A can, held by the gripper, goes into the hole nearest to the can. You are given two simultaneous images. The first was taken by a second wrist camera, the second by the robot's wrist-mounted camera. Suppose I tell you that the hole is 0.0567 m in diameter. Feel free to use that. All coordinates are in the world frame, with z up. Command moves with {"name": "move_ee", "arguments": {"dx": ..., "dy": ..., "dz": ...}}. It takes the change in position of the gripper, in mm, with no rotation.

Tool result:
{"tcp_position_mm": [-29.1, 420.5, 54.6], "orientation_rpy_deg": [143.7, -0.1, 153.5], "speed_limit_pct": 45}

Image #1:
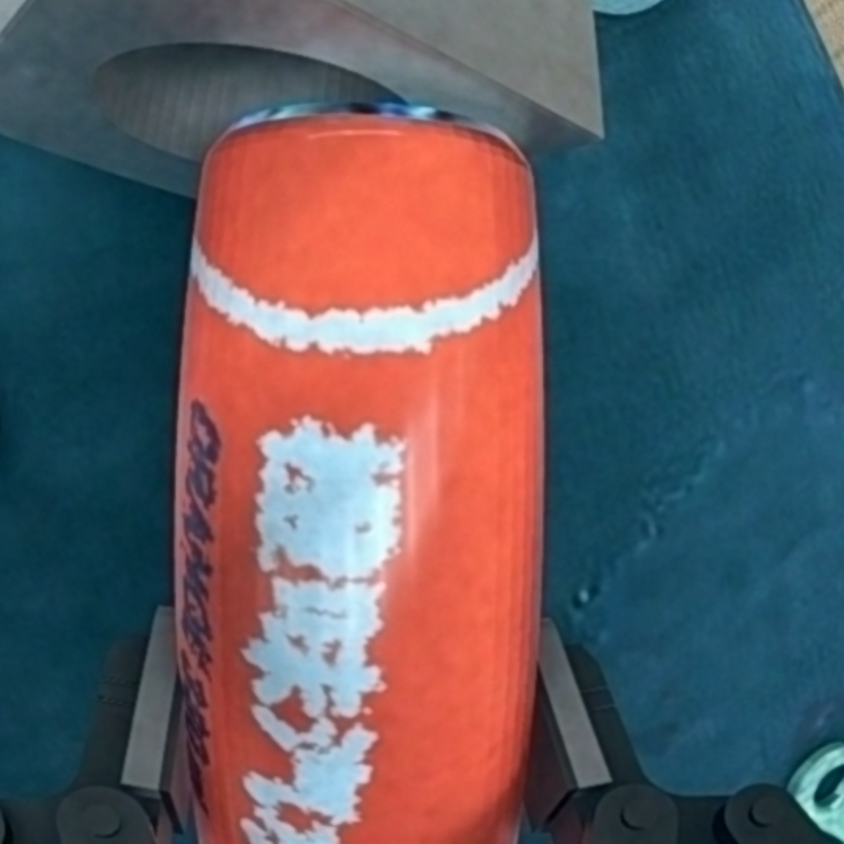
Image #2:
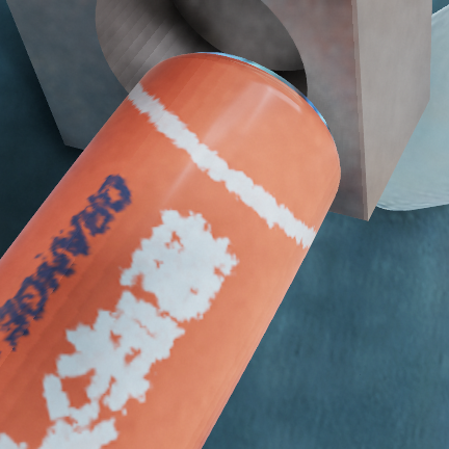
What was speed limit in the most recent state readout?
45%
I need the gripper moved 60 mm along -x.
{"name": "move_ee", "arguments": {"dx": -60.0, "dy": 0.0, "dz": 0.0}}
